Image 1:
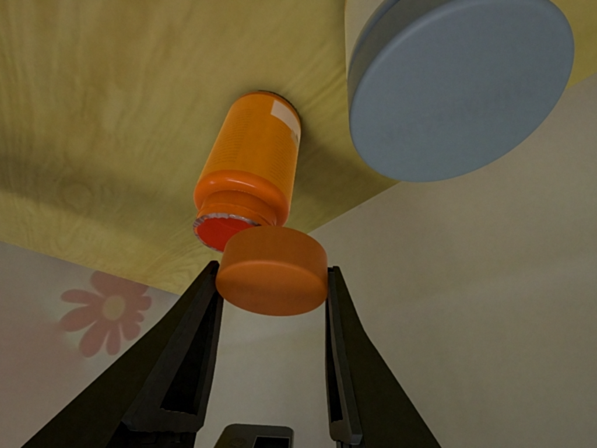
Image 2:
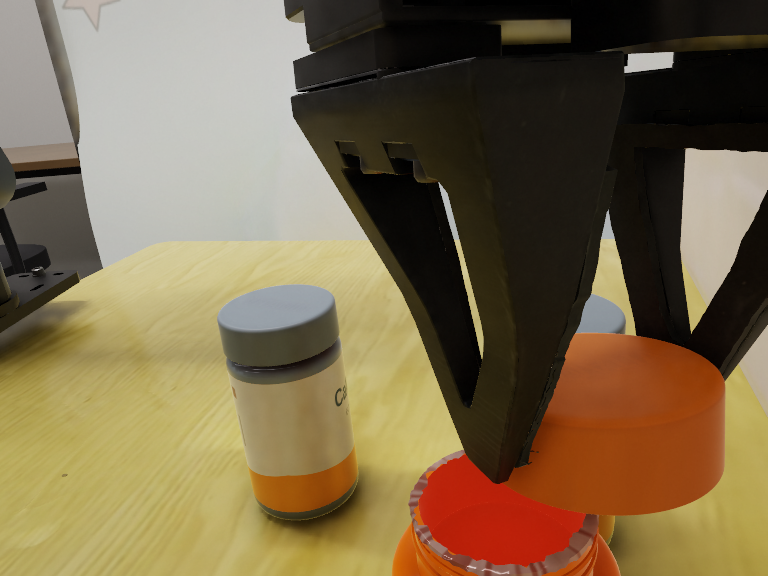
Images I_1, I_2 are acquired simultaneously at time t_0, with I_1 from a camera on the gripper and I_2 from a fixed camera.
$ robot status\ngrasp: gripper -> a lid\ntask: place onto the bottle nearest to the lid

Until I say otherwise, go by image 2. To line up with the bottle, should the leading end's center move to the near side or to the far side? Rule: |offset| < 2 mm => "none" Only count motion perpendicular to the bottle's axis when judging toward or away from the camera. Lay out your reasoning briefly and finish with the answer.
Image 2: leading end at (594, 446), bottle at (500, 500)
Image 1: leading end at (276, 259), bottle at (233, 238)
Let g be the gap along the axis, d the offset away from image 2's camera, and s the offset to the right in image 2
s ≈ 19.8 mm
In image 2 it looks 12.0 mm out along the axis: 0.75 g + 0.66 d - 0.06 s = 12.0
In image 1 it looks 4.6 mm out along the axis: 0.87 g - 0.46 d + 0.17 s = 4.6
Solving: g = 7.5 mm, d = 11.5 mm
Answer: near side

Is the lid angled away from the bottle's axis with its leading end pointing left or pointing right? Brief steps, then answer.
Leading end at (594, 446)
10 mm back along its center line: (593, 405)
If it were straight, that would be at (595, 408)
The difference has a component of 2.6 px left
At about 4.89 px/mm, that's 2.6 / 4.89 = 0.5 mm
Its back end leans asin(0.5 / 10) = 3° that way, so its leading end points right
Answer: right

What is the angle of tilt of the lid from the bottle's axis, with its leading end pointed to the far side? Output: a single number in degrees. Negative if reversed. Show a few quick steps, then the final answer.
Leading end at (594, 446)
10 mm back along its center line: (593, 405)
If it were straight, that would be at (595, 408)
The difference has a component of 3.0 px to the far side
At about 2.55 px/mm, that's 3.0 / 2.55 = 1.2 mm
Its back end leans asin(1.2 / 10) = 7° that way, so its leading end points to the near side
Answer: -7

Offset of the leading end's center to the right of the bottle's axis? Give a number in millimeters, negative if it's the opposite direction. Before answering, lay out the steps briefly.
Leading end at (594, 446), bottle at (500, 500)
Gap along the axis ≈ 7.6 mm
Pushed straight on, it lands at (593, 474)
Its miss has a component of 92.5 px right
Scale that way ≈ 4.68 px/mm
Offset = 92.5 / 4.68 = 19.8 mm
Answer: 19.8

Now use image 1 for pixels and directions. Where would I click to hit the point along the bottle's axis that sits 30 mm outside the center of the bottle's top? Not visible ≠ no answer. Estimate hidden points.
(216, 297)

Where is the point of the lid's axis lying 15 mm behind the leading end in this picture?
(272, 286)

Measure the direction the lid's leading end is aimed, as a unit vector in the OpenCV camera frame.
[0.06, -0.73, 0.68]

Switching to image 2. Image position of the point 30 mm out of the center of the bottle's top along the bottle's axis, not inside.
(497, 380)

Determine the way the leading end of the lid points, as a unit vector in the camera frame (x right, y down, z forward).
[0.11, 0.97, 0.24]

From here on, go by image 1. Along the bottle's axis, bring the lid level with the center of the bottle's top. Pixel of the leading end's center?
(278, 246)
